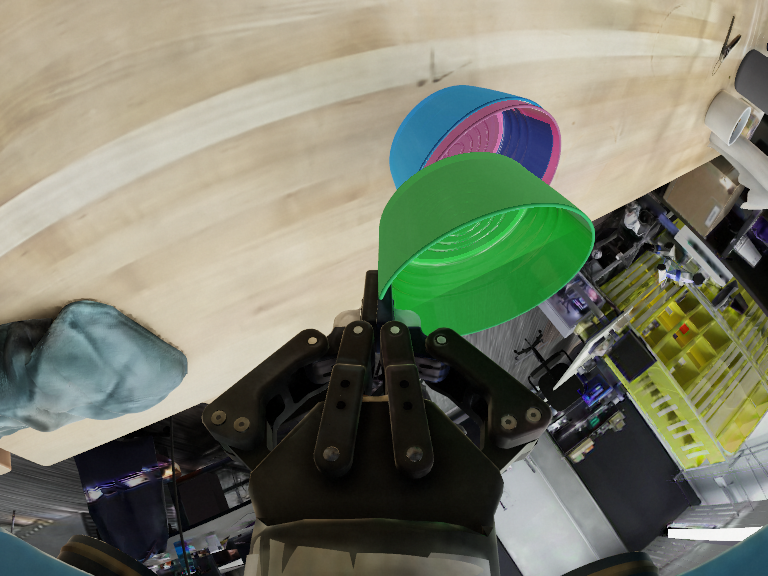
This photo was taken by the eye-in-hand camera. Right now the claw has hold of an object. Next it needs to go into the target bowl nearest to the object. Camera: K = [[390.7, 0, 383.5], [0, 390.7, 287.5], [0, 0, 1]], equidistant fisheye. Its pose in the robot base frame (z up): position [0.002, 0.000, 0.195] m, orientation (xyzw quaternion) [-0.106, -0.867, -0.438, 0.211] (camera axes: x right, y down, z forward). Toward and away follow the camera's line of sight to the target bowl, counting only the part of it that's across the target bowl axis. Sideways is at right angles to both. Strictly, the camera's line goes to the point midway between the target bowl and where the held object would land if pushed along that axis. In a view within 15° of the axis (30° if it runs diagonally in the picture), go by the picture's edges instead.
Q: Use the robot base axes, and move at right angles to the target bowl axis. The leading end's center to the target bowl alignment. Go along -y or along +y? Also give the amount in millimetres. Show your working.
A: Move right ≈ 26.7 mm, along [-0.75, -0.66, 0.00]
Move to the far side ≈ 27.4 mm, along [-0.66, 0.75, 0.00]
y: 26.7 × -0.66 + 27.4 × 0.75 = 2.9 mm
Final answer: +y, 2.9 mm

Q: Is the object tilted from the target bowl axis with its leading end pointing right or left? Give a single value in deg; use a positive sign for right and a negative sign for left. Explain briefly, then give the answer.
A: Leading end at (458, 213)
50 mm back along its center line: (491, 286)
If it were straight, that would be at (513, 274)
The difference has a component of 23.4 px left
At about 1.96 px/mm, that's 23.4 / 1.96 = 11.9 mm
Its tail end leans asin(11.9 / 50) = 14° that way, so its leading end points right
Final answer: 14

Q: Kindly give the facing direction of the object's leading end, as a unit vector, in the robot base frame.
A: [-0.23, -0.10, -0.97]

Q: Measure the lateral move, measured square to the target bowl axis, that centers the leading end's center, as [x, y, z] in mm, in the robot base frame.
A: [-38.2, 3.1, 0.0]

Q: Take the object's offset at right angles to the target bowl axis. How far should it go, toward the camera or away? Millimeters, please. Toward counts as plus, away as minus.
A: -27.4 mm

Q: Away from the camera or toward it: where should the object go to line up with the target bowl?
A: Away from it

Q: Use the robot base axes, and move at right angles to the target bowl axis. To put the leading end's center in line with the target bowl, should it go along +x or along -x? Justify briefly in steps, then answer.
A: Move right ≈ 26.7 mm, along [-0.75, -0.66, 0.00]
Move to the far side ≈ 27.4 mm, along [-0.66, 0.75, 0.00]
x: 26.7 × -0.75 + 27.4 × -0.66 = -38.1 mm
Final answer: -x
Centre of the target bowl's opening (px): (495, 188)
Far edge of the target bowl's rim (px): (521, 220)
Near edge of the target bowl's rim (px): (455, 142)
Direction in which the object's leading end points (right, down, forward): [-0.24, -0.83, 0.50]
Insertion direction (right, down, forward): [-0.46, -0.72, 0.53]
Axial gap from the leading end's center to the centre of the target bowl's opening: 11.9 mm
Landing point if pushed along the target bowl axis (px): (446, 200)
